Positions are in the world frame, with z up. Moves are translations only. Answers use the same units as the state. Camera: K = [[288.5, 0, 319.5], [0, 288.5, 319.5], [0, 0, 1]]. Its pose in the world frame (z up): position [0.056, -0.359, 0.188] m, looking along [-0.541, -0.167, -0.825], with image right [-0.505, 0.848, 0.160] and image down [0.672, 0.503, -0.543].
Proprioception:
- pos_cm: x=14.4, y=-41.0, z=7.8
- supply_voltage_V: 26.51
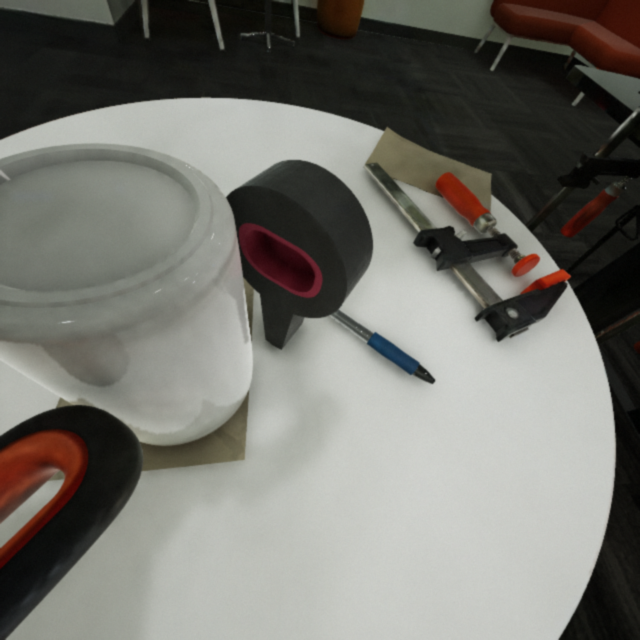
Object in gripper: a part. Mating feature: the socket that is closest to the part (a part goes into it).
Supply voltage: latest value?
26.51 V
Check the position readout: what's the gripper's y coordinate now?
-41.0 cm
